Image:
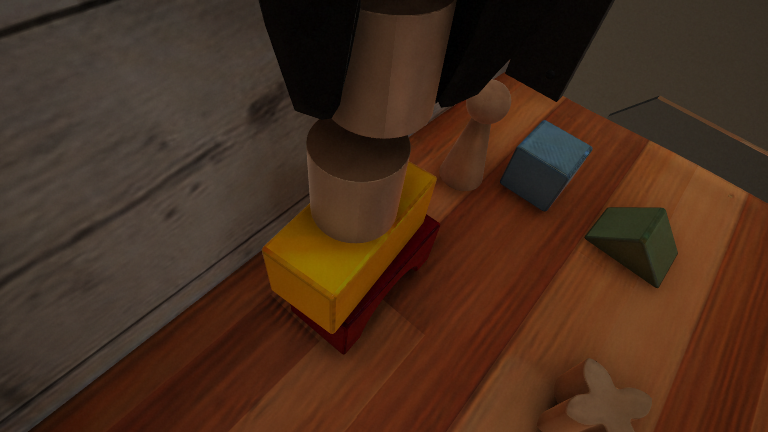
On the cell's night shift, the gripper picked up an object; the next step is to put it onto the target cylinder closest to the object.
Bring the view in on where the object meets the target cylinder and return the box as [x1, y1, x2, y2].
[200, 0, 530, 330]
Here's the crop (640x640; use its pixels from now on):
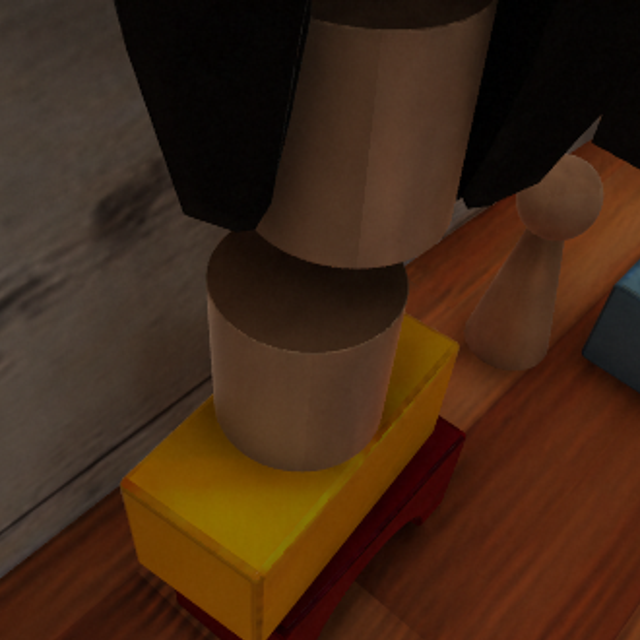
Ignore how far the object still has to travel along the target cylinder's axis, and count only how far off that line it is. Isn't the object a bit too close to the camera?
No
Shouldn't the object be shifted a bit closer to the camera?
Yes
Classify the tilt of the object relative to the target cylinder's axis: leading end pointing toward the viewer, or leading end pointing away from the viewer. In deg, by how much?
3° toward
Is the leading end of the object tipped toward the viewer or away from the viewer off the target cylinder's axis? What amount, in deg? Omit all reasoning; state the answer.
3° toward
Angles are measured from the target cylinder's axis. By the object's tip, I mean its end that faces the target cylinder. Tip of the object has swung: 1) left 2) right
2
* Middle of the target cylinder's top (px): [308, 275]
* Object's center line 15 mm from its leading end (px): [356, 97]
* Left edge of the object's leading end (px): [241, 190]
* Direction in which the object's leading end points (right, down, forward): [-0.08, 0.63, 0.77]
